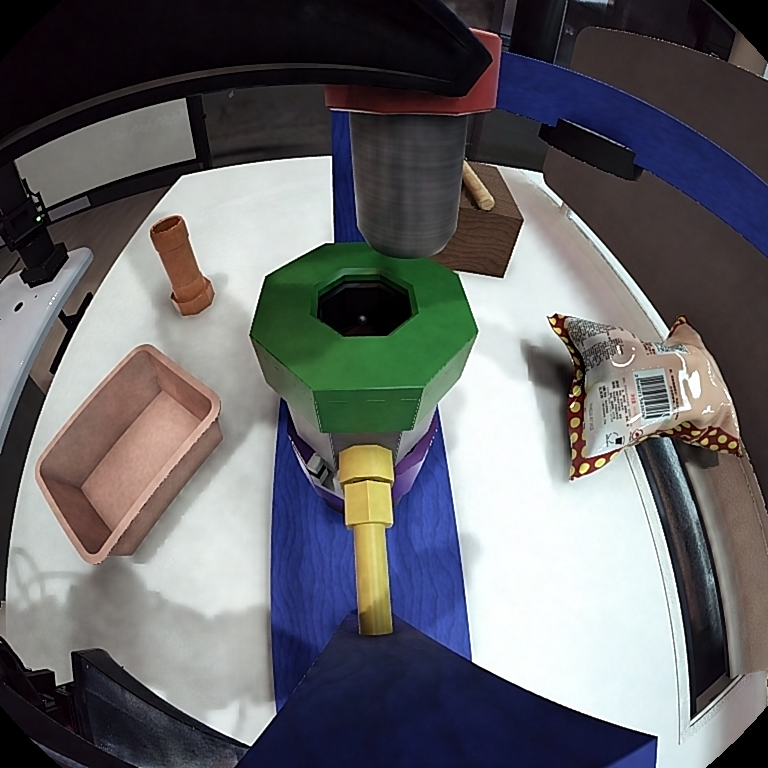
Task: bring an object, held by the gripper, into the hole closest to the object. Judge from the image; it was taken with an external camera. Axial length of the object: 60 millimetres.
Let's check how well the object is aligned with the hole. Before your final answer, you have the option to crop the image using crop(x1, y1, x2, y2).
crop(200, 20, 570, 390)
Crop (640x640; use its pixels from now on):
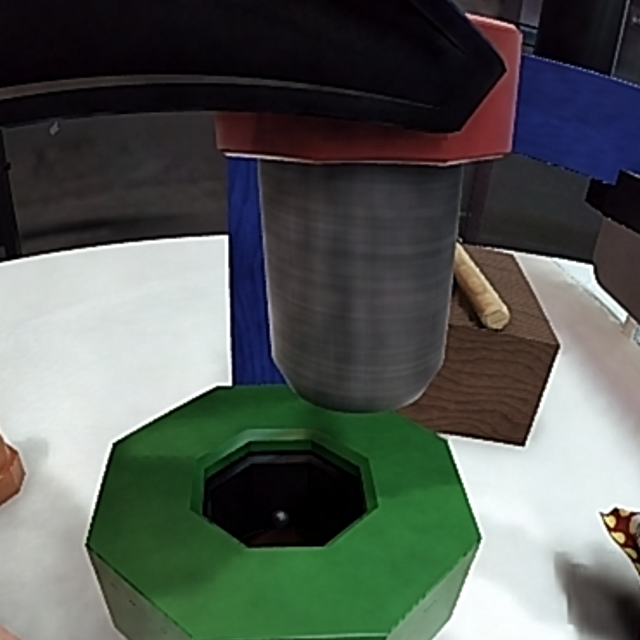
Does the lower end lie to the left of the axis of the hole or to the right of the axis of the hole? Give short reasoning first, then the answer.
Lower end at (357, 376), hole at (283, 481)
Gap along the axis ≈ 18.3 mm
Pushed straight in, it lands at (346, 467)
Its miss has a component of 61.4 px right
Scale that way ≈ 5.97 px/mm
Offset = 61.4 / 5.97 = 10.3 mm
=> Right
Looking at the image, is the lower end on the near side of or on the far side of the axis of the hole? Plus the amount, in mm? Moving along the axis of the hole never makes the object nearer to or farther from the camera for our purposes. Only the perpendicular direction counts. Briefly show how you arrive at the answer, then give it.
Lower end at (357, 376), hole at (283, 481)
Gap along the axis ≈ 18.3 mm
Pushed straight in, it lands at (346, 467)
Its miss has a component of 18.8 px to the far side
Scale that way ≈ 3.84 px/mm
Offset = 18.8 / 3.84 = 4.9 mm
=> Far side, 4.9 mm
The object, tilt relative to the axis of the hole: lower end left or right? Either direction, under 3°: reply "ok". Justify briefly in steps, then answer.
Lower end at (357, 376)
30 mm back along its center line: (360, 184)
If it were straight, that would be at (380, 186)
The difference has a component of 20.2 px left
At about 8.07 px/mm, that's 20.2 / 8.07 = 2.5 mm
Its upper end leans asin(2.5 / 30) = 5° that way, so its lower end points right
=> Right
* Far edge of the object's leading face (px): (357, 343)
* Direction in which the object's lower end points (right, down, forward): [0.02, 0.57, 0.82]
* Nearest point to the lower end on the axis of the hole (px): (286, 388)
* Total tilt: 5°
